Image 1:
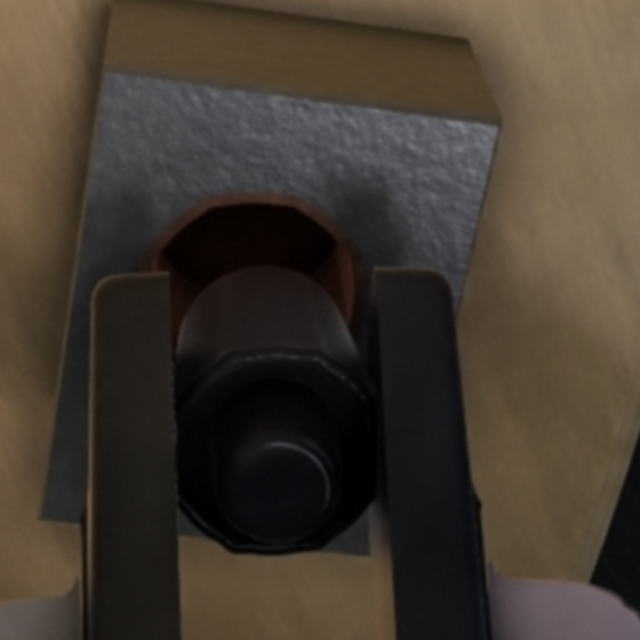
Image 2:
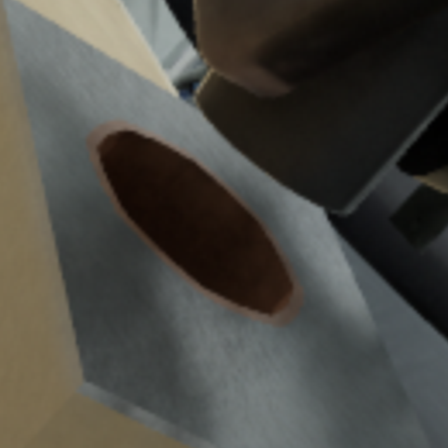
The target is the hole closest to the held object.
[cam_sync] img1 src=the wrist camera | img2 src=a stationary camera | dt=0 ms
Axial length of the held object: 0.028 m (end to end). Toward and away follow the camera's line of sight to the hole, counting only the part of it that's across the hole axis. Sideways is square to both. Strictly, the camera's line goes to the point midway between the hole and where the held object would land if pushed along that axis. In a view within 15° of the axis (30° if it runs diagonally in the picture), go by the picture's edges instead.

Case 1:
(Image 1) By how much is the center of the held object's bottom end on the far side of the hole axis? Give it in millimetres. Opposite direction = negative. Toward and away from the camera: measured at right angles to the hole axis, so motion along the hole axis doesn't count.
+0.5

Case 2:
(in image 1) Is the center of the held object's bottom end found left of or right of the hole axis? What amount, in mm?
Right, 0.7 mm

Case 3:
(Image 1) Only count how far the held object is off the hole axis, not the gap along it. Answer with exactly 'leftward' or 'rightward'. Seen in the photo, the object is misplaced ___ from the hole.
rightward

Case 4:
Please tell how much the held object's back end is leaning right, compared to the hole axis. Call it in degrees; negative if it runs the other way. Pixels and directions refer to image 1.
+1

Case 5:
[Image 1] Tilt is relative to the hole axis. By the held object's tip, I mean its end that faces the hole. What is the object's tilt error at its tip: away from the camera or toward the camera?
The tip is off by 8° away from the camera.

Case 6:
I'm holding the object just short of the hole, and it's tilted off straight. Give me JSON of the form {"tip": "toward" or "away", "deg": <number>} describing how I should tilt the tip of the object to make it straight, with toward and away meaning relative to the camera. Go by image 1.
{"tip": "toward", "deg": 8}

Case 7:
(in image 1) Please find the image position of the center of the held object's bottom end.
(262, 344)

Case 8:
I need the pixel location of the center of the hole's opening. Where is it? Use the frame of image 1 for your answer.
(252, 294)

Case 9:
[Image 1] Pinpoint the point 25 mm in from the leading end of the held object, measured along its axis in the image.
(277, 469)

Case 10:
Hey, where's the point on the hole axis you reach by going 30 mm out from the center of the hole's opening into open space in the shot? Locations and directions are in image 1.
(262, 479)

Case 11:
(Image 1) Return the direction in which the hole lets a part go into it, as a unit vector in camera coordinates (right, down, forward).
[-0.04, -0.33, 0.94]

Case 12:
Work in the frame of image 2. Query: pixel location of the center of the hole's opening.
(197, 219)

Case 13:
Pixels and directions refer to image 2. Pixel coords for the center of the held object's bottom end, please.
(271, 153)

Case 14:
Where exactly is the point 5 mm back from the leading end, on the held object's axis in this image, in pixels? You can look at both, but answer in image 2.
(308, 105)

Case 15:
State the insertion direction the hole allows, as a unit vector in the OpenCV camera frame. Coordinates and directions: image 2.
[-0.62, 0.73, 0.29]

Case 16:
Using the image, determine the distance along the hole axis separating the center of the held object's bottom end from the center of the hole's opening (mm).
8.4 mm

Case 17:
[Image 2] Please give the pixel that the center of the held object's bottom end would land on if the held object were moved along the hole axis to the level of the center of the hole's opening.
(205, 225)

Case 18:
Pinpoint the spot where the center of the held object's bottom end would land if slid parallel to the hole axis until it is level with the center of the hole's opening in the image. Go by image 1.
(259, 299)
